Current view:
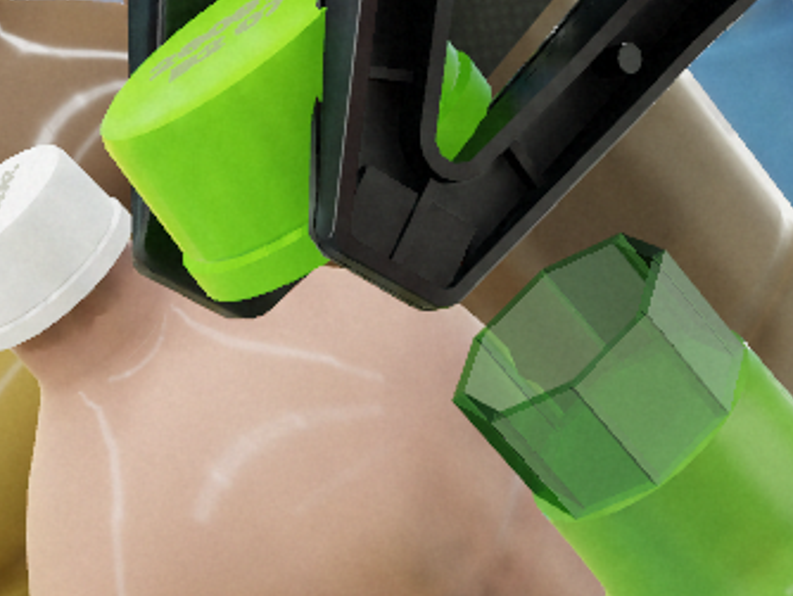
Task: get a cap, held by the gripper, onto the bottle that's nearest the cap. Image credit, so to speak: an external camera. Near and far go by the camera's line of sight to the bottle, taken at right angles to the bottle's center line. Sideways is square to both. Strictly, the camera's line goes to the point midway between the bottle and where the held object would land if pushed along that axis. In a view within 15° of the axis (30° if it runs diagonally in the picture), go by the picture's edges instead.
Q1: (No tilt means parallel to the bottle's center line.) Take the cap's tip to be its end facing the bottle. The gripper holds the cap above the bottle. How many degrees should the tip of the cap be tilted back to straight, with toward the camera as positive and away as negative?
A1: -4°
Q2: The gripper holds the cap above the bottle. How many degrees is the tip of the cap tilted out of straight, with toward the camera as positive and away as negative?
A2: +4°
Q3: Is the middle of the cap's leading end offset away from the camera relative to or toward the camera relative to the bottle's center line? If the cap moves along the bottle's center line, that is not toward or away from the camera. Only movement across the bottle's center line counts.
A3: Toward
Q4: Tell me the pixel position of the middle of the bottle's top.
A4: [557, 325]
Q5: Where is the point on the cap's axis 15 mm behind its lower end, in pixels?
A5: [250, 59]
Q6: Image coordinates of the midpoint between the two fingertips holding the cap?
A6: [287, 261]
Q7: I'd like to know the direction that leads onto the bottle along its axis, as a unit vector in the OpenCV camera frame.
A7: [0.57, 0.69, 0.45]
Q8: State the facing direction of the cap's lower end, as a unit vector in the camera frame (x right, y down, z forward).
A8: [0.54, 0.75, 0.38]
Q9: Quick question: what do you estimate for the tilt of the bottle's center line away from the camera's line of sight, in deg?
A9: 65 deg
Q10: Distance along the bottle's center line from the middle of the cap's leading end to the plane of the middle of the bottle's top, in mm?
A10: 26.6 mm
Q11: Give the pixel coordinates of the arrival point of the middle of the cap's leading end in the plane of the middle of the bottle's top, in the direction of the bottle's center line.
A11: [516, 382]
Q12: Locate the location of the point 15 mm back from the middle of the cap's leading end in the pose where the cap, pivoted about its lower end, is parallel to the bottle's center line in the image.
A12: [243, 68]
